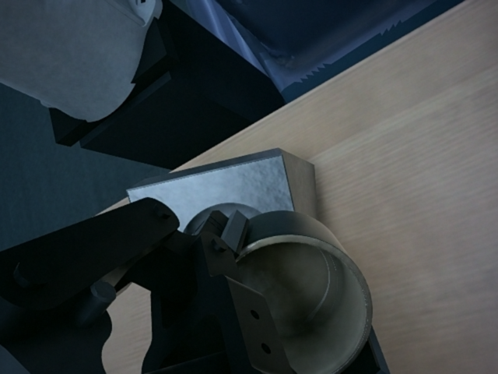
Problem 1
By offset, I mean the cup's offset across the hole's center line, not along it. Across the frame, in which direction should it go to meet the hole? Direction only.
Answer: left

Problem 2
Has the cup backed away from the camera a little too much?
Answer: No

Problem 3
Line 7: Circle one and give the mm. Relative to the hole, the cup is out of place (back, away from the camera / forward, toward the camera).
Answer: Forward, toward the camera, 9 mm

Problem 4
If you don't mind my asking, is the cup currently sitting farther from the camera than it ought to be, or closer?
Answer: closer
